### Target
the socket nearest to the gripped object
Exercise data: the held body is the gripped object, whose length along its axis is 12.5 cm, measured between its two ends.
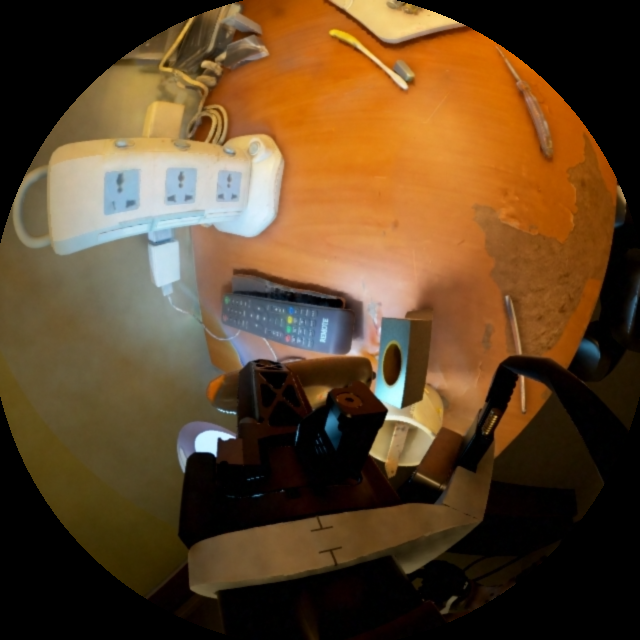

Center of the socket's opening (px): x=391, y=365
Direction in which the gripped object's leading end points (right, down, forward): [0.86, 0.02, 0.51]
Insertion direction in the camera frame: [0.86, 0.02, 0.51]
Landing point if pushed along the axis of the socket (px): x=393, y=371
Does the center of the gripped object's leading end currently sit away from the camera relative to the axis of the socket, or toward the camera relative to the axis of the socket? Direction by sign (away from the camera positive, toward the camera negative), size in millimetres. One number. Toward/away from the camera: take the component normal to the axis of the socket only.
-1
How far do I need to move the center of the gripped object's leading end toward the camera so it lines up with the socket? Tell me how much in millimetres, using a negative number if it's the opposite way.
-1
